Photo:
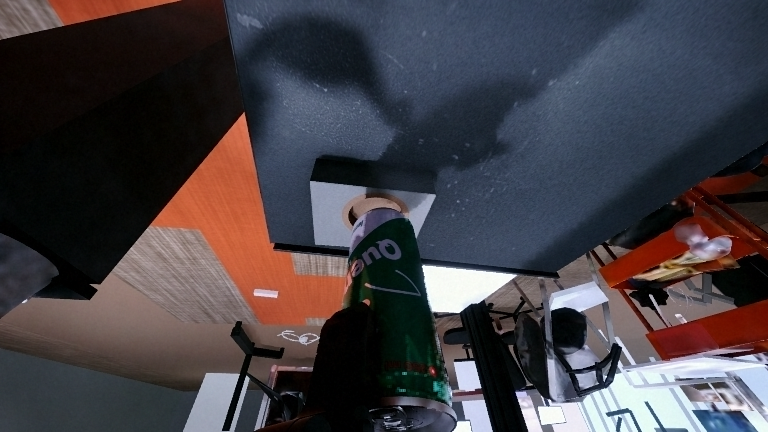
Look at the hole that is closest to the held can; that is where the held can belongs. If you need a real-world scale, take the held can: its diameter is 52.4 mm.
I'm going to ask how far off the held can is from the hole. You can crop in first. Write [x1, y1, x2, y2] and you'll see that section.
[190, 2, 620, 432]
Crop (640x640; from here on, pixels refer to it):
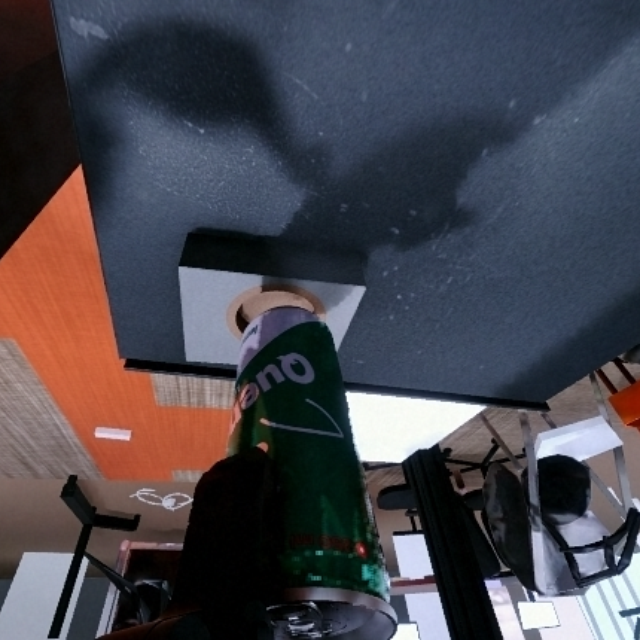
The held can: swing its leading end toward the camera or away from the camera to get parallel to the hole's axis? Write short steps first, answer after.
If it were straight, the held can would be seen about 51° from end-on
It's seen about 37° from end-on
Its tail end leans 51 - 37 = 14° toward the camera, so its leading end points away from the camera
Final answer: toward
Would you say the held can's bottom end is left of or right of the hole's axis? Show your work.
Leading end at [287, 338], hole at [276, 320]
Gap along the axis ≈ 33.2 mm
Pushed straight in, it lands at [285, 298]
Its miss has a component of 9.5 px right
Scale that way ≈ 1.49 px/mm
Offset = 9.5 / 1.49 = 6.4 mm
Final answer: right
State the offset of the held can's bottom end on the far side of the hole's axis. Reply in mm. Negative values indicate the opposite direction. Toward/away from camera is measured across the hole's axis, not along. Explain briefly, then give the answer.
Leading end at [287, 338], hole at [276, 320]
Gap along the axis ≈ 33.2 mm
Pushed straight in, it lands at [285, 298]
Its miss has a component of 21.6 px toward the camera
Scale that way ≈ 1.02 px/mm
Offset = 21.6 / 1.02 = 21.2 mm
Final answer: -21.2
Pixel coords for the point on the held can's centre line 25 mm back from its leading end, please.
[288, 367]
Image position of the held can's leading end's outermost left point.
[246, 339]
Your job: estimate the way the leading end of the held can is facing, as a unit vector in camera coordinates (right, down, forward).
[-0.03, -0.55, 0.83]
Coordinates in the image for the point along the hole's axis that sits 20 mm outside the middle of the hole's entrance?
[276, 343]
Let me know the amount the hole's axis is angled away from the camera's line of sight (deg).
48°
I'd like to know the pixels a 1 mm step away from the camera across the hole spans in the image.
1.0
